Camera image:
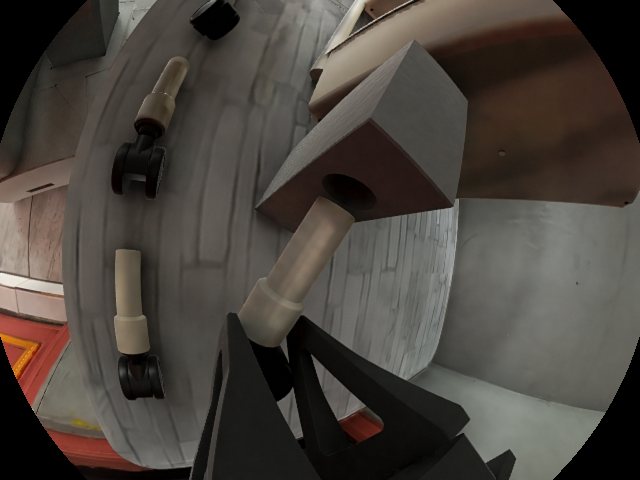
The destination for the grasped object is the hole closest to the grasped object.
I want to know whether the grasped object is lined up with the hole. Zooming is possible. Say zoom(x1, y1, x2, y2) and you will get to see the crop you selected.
zoom(220, 100, 530, 410)
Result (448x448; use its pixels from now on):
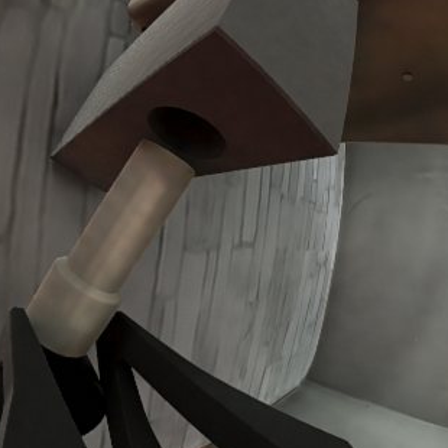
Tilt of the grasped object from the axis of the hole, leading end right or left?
Right
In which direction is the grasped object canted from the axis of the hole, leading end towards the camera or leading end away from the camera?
Towards
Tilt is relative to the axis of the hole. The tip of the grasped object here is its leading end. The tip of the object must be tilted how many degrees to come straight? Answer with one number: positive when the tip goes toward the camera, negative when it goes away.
-16°
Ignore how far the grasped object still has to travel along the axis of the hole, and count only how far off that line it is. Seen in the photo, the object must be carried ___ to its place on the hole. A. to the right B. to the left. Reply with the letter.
A
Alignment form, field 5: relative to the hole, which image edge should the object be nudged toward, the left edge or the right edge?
Right edge
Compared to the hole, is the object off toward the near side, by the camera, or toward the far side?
Toward the far side, 7.3 mm.
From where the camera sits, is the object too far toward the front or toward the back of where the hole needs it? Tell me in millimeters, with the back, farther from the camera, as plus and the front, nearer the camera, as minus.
+7.3 mm
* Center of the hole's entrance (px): (186, 134)
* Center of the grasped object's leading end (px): (169, 155)
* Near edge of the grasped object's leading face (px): (169, 151)
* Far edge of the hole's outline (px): (177, 150)
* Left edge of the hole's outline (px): (147, 115)
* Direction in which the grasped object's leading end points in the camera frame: [0.54, -0.84, -0.04]
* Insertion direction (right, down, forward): [0.44, -0.87, 0.24]
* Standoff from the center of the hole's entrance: 3.6 mm
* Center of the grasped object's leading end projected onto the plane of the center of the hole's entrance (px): (174, 144)
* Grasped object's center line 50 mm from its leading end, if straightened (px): (74, 343)
